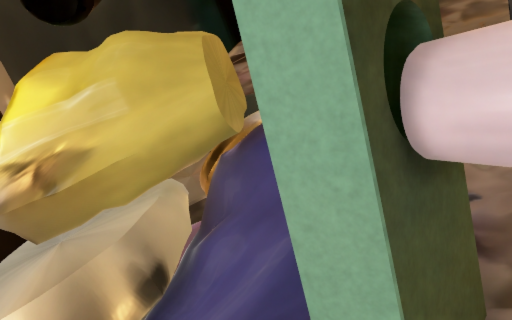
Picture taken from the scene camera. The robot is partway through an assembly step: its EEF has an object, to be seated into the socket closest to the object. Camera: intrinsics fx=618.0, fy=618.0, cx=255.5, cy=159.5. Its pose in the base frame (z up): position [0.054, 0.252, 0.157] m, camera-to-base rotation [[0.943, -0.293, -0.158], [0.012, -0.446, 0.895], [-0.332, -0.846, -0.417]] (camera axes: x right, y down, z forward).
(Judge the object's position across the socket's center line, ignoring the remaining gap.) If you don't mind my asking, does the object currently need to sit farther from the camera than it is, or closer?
closer

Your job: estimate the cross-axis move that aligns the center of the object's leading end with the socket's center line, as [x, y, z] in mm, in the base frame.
[0.4, 0.8, 8.0]

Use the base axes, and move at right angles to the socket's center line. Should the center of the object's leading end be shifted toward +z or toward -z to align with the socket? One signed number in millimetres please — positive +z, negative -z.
8.0

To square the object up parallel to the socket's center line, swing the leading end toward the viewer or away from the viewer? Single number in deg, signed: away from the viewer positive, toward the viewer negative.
0

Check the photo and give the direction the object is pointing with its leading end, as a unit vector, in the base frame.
[-0.86, 0.51, 0.01]

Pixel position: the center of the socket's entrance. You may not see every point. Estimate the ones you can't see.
(414, 73)

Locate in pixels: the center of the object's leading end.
(421, 101)

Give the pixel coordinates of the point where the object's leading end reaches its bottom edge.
(424, 157)

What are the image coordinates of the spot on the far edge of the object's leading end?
(440, 98)

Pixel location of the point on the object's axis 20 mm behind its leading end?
(499, 95)

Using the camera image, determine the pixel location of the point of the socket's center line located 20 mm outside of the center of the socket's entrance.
(493, 63)

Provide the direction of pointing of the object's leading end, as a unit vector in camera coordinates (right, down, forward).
[-0.81, 0.02, 0.59]

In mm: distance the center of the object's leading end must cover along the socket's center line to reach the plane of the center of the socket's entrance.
0.3 mm

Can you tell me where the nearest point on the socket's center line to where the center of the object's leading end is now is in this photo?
(415, 73)

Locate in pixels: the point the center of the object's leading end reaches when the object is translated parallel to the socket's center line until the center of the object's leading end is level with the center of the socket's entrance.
(419, 102)
